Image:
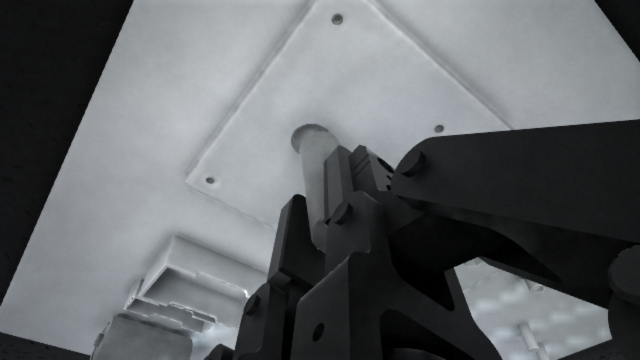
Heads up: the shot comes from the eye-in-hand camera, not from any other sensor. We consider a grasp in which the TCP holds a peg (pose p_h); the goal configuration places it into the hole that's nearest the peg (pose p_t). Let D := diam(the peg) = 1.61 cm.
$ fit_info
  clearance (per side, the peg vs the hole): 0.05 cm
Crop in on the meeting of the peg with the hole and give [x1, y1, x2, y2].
[280, 70, 410, 200]
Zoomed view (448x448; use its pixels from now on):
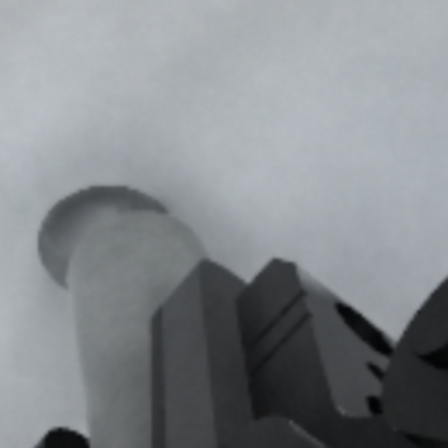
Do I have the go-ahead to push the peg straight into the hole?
No. Tilt the peg's rear end 5.7 degrees left and 7.7 degrees to the far side, pivoting on its leading end. Move the peg 3.4 mm left and 5.3 mm to the far side. Then push it straight in.
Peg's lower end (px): [138, 274]
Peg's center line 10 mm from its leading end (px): [149, 319]
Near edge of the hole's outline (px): [108, 186]
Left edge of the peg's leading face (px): [66, 277]
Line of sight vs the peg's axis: 29.4 degrees
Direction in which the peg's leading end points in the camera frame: [-0.11, -0.55, 0.83]
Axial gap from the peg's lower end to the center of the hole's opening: 12.8 mm
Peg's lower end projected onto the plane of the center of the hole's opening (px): [137, 210]
